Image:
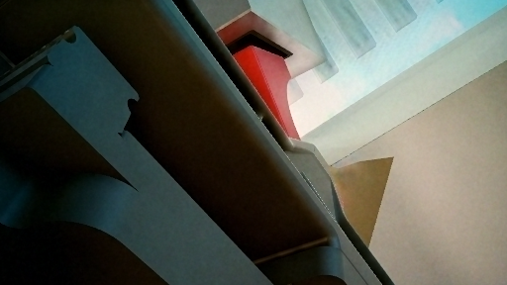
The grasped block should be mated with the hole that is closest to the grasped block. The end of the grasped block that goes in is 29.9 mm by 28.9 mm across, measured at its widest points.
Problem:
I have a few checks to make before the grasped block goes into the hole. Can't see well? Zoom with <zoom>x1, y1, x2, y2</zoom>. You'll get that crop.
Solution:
<zoom>70, 0, 310, 240</zoom>
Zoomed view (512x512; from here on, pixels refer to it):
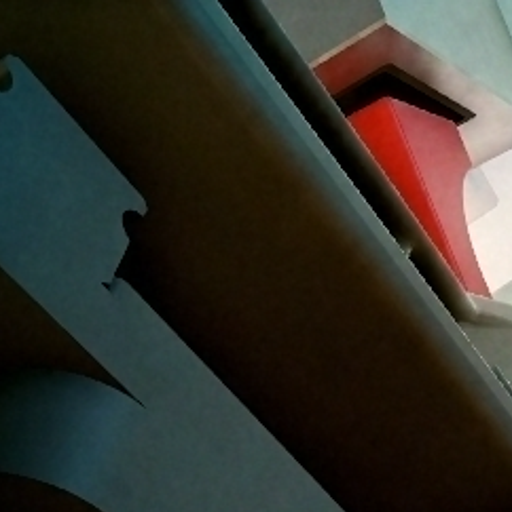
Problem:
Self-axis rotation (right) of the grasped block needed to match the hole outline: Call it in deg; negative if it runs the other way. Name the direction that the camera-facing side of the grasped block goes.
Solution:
-1
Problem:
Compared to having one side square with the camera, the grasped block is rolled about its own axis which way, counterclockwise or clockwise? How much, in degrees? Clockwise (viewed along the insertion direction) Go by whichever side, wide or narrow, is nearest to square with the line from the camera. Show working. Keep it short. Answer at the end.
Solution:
Across its leading end, its midline runs from (278, 186) to (423, 107)
Square to the camera, that would run from (265, 180) to (431, 116)
So it's rolled about 23° counterclockwise
Final answer: Counterclockwise, 23 deg
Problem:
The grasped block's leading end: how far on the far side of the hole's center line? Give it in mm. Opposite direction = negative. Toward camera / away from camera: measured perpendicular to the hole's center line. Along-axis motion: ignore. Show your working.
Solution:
Leading end at (348, 148), hole at (350, 140)
Gap along the axis ≈ 2.0 mm
Pushed straight in, it lands at (344, 138)
Its miss has a component of 4.5 px toward the camera
Scale that way ≈ 2.34 px/mm
Offset = 4.5 / 2.34 = 1.9 mm
Final answer: -1.9
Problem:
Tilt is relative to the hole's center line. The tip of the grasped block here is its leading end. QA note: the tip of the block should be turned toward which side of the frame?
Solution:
Right
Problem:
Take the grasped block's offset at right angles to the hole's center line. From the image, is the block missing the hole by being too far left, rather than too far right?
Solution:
Yes
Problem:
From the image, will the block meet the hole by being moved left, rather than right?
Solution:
No
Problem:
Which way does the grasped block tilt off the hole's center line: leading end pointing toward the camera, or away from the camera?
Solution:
Toward
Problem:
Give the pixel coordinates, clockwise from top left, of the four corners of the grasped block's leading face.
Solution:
(231, 179), (386, 93), (455, 120), (318, 192)
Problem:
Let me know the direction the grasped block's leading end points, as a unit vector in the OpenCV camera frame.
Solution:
[-0.36, -0.92, 0.14]
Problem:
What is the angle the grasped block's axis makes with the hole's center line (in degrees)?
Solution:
6 deg
